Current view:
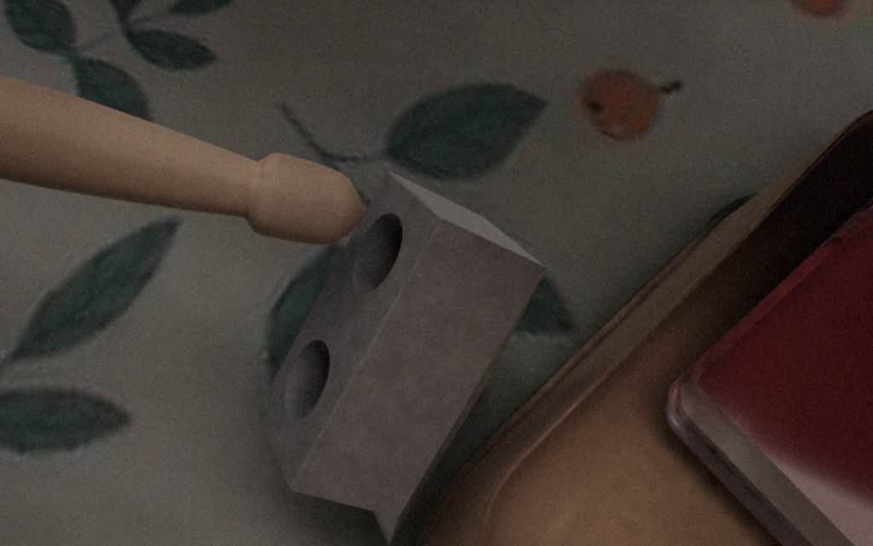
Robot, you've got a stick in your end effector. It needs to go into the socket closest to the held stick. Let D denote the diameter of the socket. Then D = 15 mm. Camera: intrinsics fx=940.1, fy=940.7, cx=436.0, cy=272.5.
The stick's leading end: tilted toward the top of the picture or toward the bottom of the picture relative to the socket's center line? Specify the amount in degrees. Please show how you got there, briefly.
Leading end at (361,216)
30 mm back along its center line: (184,171)
If it were straight, that would be at (200,143)
The difference has a component of 31.8 px toward the bottom of the picture
At about 6.36 px/mm, that's 31.8 / 6.36 = 5.0 mm
Its rear end leans asin(5.0 / 30) = 10° that way, so its leading end points toward the top of the picture
Answer: 10° up
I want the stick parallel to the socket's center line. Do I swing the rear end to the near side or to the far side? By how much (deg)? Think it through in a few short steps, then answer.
If it were straight, the stick would be seen about 64° from end-on
It's seen about 78° from end-on
Its rear end leans 78 - 64 = 14° to the far side, so its leading end points to the near side
Answer: 14° to the near side
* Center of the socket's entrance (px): (376,252)
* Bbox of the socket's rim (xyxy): [352, 213, 402, 293]
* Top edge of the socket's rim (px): (394,213)
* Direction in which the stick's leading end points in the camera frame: [0.93, 0.22, 0.30]
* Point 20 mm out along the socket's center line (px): (276,209)
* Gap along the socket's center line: 5.6 mm
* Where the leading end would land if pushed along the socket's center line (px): (388,228)
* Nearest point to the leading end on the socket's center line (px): (349,241)
